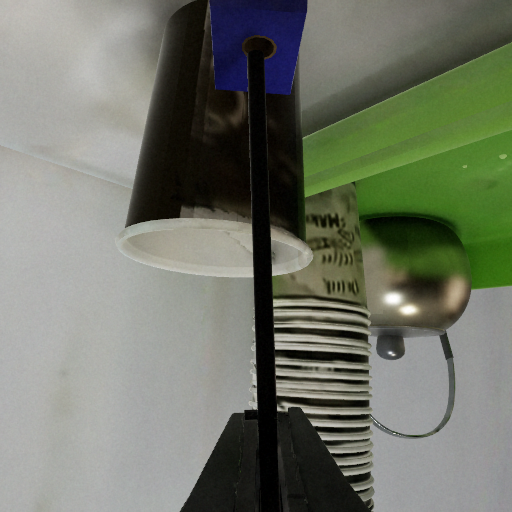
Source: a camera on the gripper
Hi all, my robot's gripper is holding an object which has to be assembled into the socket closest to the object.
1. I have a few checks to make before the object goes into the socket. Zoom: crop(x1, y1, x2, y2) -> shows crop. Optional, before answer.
crop(120, 0, 360, 240)
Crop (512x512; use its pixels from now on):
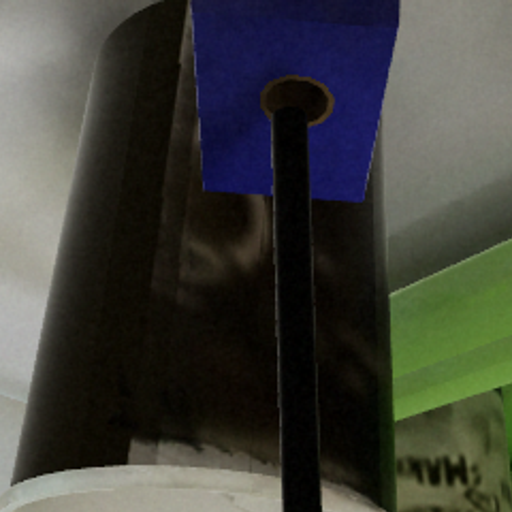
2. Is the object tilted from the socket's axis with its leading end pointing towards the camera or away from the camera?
Towards
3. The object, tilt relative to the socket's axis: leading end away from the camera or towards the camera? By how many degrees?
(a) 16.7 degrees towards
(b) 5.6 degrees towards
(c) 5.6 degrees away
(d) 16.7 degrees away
b
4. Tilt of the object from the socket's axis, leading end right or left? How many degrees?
5.0 degrees left
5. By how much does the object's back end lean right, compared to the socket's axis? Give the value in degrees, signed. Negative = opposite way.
5.0
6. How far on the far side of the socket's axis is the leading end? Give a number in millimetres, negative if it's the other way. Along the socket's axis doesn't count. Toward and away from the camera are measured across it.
-5.9
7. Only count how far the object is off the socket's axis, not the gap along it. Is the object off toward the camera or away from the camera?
toward the camera
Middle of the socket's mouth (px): (296, 102)
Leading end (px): (289, 117)
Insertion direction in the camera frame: [0.05, -0.97, 0.25]
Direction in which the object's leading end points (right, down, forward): [-0.03, -0.99, 0.15]
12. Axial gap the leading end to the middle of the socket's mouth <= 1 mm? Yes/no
No
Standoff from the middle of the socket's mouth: 6.9 mm
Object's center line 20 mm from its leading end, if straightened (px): (279, 275)
